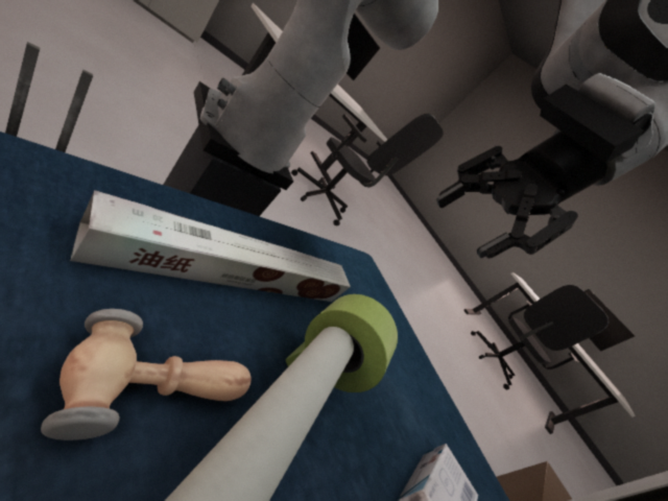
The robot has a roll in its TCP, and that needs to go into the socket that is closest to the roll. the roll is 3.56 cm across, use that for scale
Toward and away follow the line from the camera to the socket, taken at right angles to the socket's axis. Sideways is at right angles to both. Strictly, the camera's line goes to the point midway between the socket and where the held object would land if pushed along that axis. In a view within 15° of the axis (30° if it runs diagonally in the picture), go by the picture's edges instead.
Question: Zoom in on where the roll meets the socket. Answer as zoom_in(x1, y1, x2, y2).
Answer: zoom_in(250, 270, 410, 430)
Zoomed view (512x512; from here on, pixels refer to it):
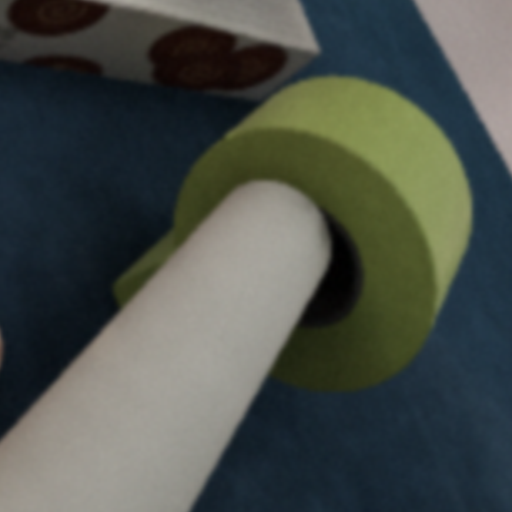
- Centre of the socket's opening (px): (296, 262)
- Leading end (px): (271, 238)
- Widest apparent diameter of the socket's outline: 128 px
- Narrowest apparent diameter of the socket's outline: 101 px
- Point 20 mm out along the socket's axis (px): (269, 299)
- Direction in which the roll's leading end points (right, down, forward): [0.32, -0.13, 0.94]
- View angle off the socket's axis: 37°
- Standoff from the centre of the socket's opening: 3.1 mm
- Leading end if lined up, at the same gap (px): (292, 268)
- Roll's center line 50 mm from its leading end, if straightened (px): (189, 335)
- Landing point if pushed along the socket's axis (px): (276, 233)
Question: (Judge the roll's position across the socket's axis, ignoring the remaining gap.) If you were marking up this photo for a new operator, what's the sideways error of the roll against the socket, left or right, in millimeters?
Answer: Left, 9.8 mm
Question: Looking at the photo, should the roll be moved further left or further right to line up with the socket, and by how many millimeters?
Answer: Further right, 9.8 mm
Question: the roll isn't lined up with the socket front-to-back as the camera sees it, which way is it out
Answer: forward, toward the camera
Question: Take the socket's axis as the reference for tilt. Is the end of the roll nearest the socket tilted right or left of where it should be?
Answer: left
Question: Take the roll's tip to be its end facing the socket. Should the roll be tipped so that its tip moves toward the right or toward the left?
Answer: Its tip should move toward the right.
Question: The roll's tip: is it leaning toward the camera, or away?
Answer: away
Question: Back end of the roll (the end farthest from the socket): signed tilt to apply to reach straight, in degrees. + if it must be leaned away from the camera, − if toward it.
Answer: 5°
